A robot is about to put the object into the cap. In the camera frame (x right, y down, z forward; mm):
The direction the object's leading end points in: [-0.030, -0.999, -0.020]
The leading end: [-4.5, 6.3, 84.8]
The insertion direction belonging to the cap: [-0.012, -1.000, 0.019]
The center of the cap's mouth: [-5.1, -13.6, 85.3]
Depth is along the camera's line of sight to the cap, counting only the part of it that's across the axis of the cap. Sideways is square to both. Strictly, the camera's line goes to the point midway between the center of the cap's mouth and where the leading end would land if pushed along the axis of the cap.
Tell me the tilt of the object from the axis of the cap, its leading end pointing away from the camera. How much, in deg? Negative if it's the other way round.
-2
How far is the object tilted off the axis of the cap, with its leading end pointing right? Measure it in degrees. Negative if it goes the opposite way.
-1
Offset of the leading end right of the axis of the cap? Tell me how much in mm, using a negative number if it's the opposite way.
0.3
